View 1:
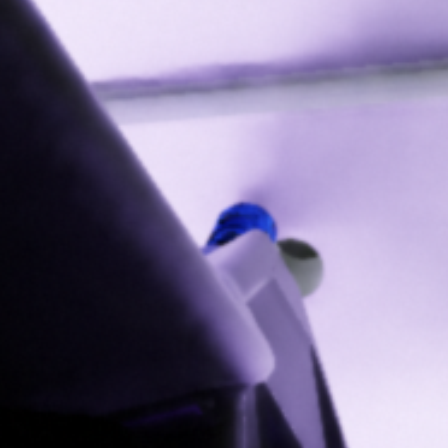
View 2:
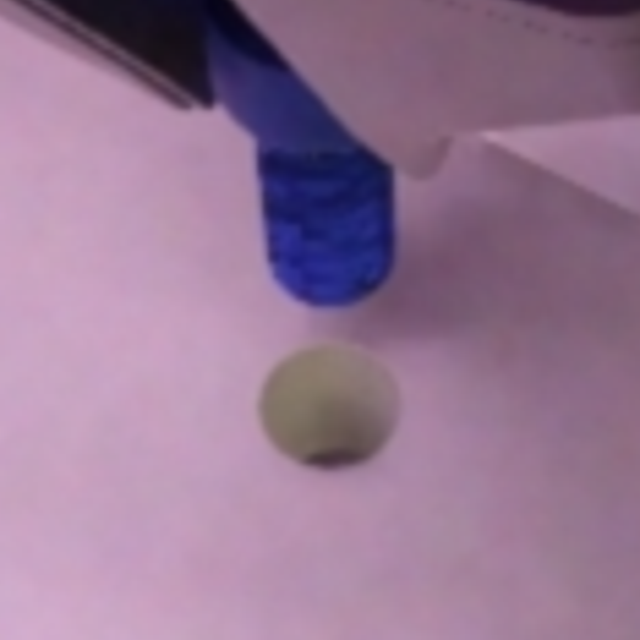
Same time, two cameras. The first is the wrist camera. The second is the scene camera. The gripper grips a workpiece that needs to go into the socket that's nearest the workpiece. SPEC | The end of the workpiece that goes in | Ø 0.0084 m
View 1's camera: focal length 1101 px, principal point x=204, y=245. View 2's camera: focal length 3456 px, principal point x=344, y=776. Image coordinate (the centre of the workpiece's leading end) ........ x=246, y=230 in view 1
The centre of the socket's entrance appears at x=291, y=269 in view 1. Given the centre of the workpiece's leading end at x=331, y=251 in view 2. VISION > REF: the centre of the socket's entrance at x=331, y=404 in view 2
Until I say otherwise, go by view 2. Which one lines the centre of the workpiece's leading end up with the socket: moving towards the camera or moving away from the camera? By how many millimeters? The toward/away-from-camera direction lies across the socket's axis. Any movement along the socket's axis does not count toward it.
towards, 9.0 mm
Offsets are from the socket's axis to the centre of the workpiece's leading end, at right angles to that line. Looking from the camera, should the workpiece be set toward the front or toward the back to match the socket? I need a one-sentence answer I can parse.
It should be set toward the front.
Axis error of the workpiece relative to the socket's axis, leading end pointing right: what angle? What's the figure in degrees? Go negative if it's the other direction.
0
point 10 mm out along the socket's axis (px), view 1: x=282, y=300
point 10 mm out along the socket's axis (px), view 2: x=325, y=322
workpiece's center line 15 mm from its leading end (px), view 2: x=322, y=115
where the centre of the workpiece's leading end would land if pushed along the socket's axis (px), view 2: x=333, y=282
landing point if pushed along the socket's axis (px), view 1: x=250, y=220
